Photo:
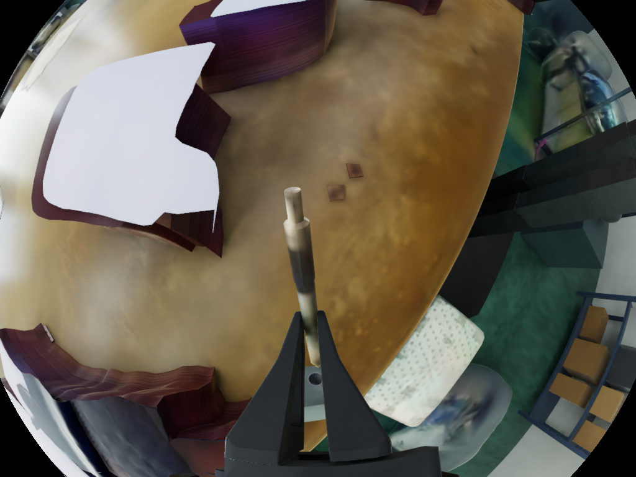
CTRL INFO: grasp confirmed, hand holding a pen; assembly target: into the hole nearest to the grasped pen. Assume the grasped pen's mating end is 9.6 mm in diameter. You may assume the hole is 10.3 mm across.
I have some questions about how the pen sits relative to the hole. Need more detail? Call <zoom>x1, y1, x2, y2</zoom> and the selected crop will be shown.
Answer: <zoom>280, 320, 380, 420</zoom>
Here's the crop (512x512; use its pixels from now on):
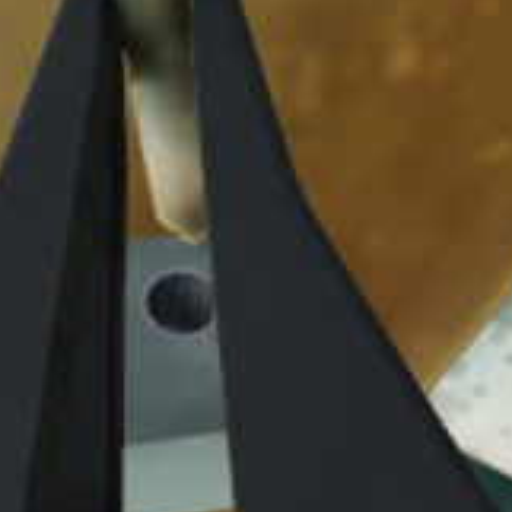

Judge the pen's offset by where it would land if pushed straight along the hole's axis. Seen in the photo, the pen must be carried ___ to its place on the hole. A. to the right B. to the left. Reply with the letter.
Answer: B

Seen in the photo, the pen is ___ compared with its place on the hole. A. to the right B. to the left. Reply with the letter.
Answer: A

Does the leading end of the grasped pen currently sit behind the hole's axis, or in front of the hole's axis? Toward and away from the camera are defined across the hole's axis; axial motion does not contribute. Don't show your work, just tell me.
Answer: behind

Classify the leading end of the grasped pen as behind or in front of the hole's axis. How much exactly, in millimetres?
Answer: 10.0 mm behind

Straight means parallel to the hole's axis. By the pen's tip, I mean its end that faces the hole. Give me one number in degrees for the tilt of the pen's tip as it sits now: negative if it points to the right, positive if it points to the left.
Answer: -6°

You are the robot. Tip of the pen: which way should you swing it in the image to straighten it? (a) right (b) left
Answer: b

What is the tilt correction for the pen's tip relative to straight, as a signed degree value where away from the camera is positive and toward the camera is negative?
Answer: -6°
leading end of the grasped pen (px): (195, 242)
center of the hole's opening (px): (182, 302)
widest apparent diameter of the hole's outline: 72 px
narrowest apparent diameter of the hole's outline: 60 px
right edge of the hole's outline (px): (219, 305)
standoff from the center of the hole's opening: 0.8 mm
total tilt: 9°
